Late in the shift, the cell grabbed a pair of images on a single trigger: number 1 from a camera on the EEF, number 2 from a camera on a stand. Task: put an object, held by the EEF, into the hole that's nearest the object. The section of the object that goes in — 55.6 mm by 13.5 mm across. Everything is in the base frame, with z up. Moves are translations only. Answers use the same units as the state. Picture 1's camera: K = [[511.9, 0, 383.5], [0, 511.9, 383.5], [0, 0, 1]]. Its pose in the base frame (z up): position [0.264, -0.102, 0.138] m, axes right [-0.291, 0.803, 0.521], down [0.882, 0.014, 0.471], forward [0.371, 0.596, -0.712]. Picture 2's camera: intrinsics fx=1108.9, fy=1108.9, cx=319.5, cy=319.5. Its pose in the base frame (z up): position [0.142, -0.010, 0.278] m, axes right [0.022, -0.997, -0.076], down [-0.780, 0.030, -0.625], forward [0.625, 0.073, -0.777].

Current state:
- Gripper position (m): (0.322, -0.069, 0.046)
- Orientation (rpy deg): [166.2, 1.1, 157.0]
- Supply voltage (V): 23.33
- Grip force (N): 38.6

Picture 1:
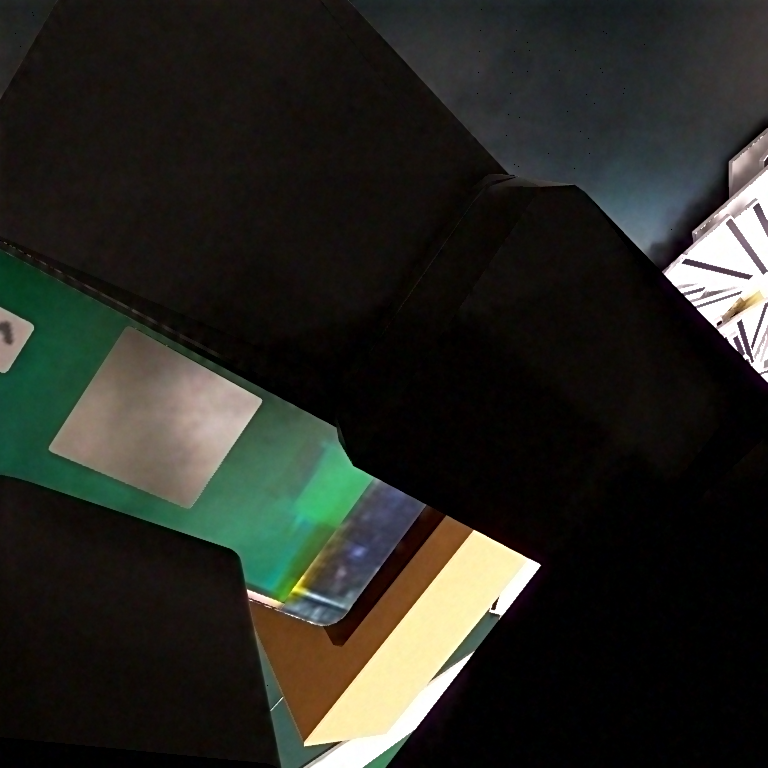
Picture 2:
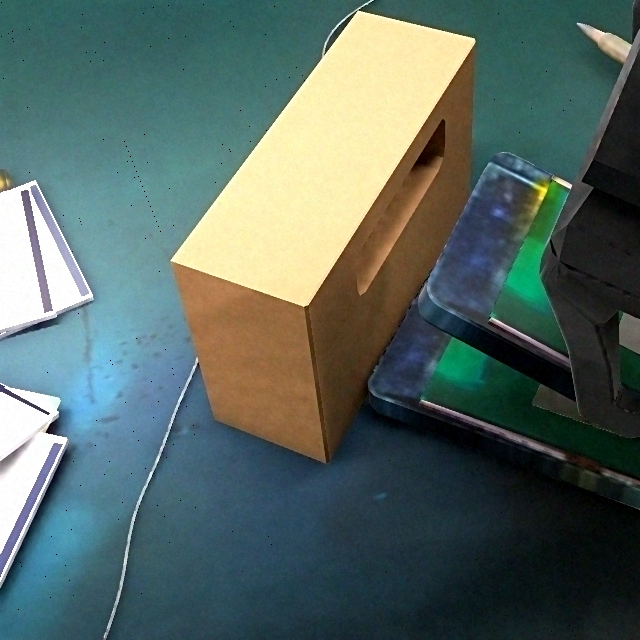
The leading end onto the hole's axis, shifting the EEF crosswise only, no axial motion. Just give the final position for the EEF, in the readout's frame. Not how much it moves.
(0.334, -0.075, 0.033)
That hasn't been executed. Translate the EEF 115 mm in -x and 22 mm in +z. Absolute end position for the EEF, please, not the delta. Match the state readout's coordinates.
(0.207, -0.069, 0.068)
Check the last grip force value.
38.6 N
